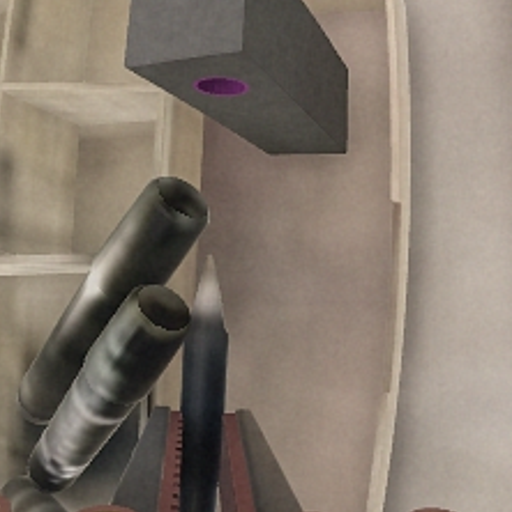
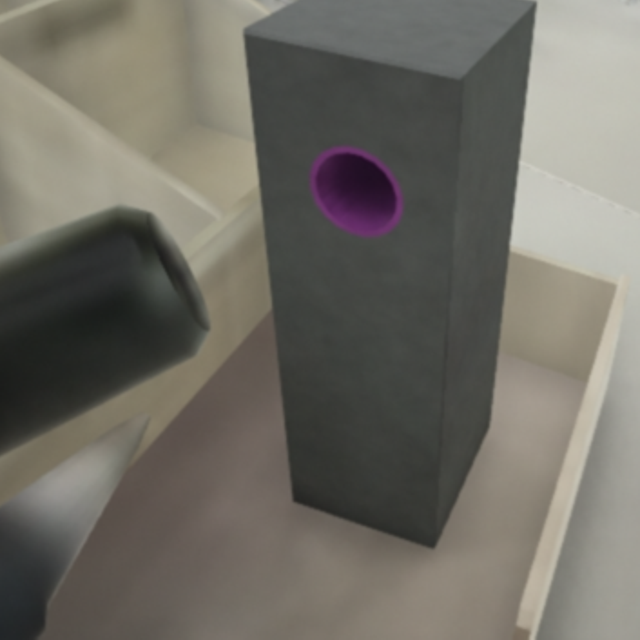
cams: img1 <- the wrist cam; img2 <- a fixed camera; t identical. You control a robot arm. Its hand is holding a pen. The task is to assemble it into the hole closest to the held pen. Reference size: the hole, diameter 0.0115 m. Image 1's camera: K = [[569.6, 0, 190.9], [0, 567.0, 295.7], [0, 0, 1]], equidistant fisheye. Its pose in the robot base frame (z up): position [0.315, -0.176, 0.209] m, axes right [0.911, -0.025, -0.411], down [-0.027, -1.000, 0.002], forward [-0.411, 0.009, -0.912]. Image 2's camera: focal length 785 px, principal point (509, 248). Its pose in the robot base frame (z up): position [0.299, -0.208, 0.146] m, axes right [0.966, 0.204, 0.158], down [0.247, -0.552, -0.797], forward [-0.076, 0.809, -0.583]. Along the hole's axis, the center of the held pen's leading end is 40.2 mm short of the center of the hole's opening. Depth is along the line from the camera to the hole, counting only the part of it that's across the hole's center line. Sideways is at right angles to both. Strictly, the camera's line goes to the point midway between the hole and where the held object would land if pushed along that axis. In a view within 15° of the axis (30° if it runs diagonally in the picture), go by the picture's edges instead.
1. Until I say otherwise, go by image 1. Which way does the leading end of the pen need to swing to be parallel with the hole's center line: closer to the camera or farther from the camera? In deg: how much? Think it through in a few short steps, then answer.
If it were straight, the pen would be seen about 87° from end-on
It's seen about 89° from end-on
Its tail end leans 89 - 87 = 2° farther from the camera, so its leading end points closer to the camera
So: 2 degrees farther
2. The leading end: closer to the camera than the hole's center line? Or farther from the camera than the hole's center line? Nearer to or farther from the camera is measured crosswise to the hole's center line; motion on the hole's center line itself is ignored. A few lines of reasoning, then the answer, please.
Image 1: leading end at (210, 254), hole at (221, 86)
Image 2: leading end at (145, 415), hole at (355, 193)
Let g be the gap along the axis, d the offset away from image 1's camera, and s the offset to the right in image 1
s ≈ -0.2 mm
In image 1 it looks 38.8 mm out along the axis: 0.94 g + 0.33 d = 38.8
In image 2 it looks 28.3 mm out along the axis: 0.65 g + 0.75 d - 0.13 s = 28.3
Solving: g = 40.3 mm, d = 2.8 mm
So: farther
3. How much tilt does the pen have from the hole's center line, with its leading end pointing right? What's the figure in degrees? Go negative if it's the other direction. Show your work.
Leading end at (210, 254)
50 mm back along its center line: (200, 459)
If it were straight, that would be at (196, 460)
The difference has a component of 3.2 px right
At about 4.1 px/mm, that's 3.2 / 4.1 = 0.8 mm
Its tail end leans asin(0.8 / 50) = 1° that way, so its leading end points left
So: -1
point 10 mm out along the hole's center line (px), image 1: (218, 126)
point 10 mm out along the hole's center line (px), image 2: (318, 231)
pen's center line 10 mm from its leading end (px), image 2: (65, 502)
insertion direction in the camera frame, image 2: [0.30, -0.53, 0.80]
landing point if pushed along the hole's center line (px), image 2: (346, 206)
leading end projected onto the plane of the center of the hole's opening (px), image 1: (219, 90)
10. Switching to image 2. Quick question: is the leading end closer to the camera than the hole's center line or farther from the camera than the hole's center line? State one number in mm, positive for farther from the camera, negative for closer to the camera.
2.8
